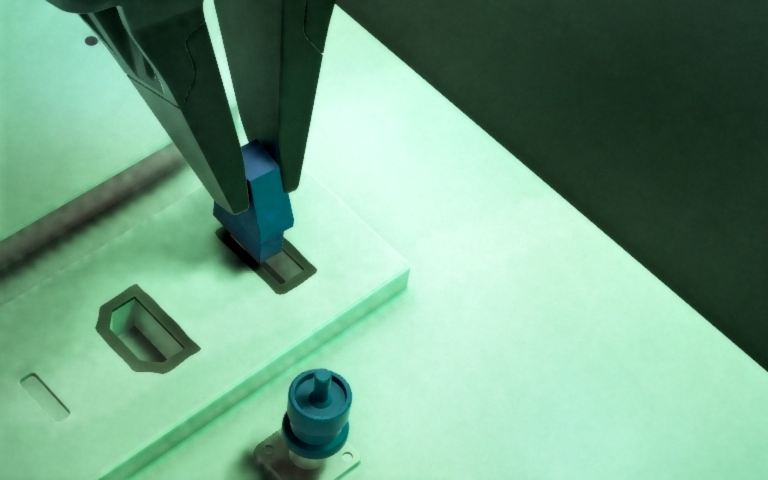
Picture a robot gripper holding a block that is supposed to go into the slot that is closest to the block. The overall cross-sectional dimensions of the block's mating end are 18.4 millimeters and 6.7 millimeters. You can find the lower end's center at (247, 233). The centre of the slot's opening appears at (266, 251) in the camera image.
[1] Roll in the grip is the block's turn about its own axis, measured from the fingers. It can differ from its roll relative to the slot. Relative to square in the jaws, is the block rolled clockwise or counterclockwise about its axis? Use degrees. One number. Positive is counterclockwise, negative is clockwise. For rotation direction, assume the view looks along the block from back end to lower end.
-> 6
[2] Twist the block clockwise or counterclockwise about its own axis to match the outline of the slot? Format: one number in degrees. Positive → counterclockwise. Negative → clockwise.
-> 3
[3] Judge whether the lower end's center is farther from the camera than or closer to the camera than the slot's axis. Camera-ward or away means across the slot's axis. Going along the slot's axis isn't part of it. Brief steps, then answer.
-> Lower end at (247, 233), slot at (266, 251)
Gap along the axis ≈ 3.1 mm
Pushed straight in, it lands at (246, 241)
Its miss has a component of 8.7 px farther from the camera
Scale that way ≈ 3.32 px/mm
Offset = 8.7 / 3.32 = 2.6 mm
Final answer: Farther
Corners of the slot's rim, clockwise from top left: (227, 233), (251, 218), (305, 269), (281, 285)
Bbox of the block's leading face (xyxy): [212, 202, 281, 264]
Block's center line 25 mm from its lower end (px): (252, 162)
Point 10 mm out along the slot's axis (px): (268, 224)
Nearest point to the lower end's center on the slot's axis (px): (266, 243)
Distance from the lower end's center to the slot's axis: 5.5 mm
